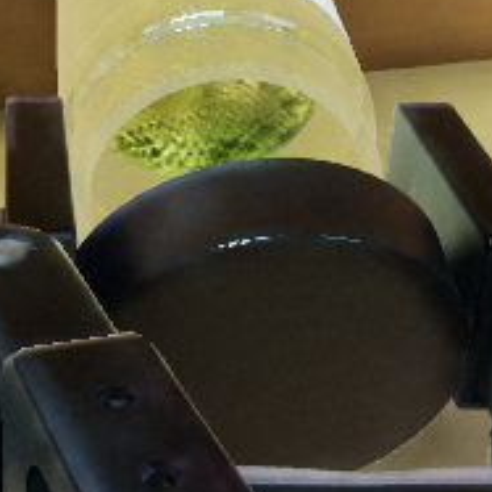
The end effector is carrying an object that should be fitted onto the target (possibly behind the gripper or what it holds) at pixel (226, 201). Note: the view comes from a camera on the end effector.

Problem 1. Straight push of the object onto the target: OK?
No. Tilt the object's tail end 11° nearer to the camera, pivoting on its leading end. Move the object 2.9 mm nearer to the camera. Then slide it straight on.
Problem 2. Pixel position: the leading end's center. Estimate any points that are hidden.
[249, 298]
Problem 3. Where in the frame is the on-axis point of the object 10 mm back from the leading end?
[264, 367]
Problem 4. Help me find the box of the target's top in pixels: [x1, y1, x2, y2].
[70, 63, 384, 323]
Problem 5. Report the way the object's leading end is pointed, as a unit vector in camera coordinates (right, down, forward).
[-0.06, -0.67, 0.74]
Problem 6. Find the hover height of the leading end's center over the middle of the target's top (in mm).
15.6 mm
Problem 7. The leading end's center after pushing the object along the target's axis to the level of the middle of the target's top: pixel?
[233, 219]
